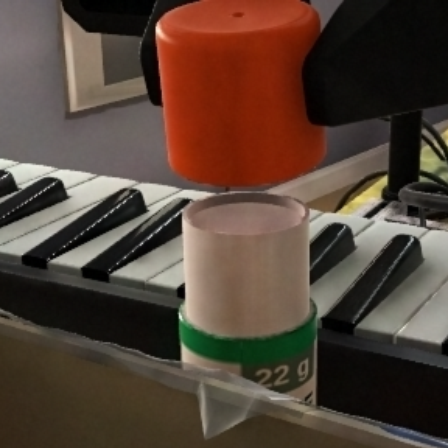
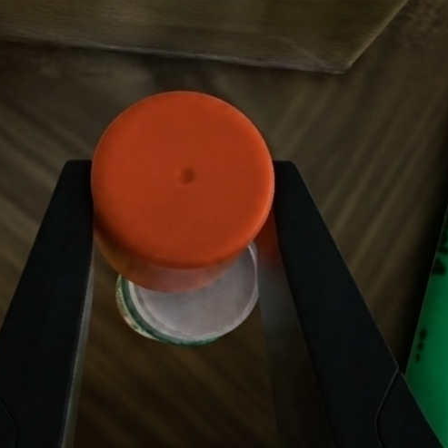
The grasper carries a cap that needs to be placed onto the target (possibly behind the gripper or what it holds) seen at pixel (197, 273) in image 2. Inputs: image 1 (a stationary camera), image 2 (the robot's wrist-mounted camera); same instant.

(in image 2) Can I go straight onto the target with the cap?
No. Tilt the cap's rear end 6° toward the bottom of the picture, pivoting on its leading end. Move the cap 6 mm to the right and 9 mm toward the bottom of the picture. Then slide it straight on.
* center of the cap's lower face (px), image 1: (247, 155)
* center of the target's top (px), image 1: (245, 211)
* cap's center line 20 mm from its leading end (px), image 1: (238, 35)
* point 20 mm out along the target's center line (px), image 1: (243, 101)
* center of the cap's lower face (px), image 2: (171, 213)
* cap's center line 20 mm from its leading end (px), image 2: (182, 181)
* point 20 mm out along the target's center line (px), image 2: (211, 266)
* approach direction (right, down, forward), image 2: [-0.07, 0.15, 0.99]
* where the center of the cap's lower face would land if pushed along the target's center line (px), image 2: (165, 223)
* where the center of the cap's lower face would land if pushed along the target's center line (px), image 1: (249, 232)

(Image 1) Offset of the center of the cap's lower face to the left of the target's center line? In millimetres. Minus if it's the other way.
0
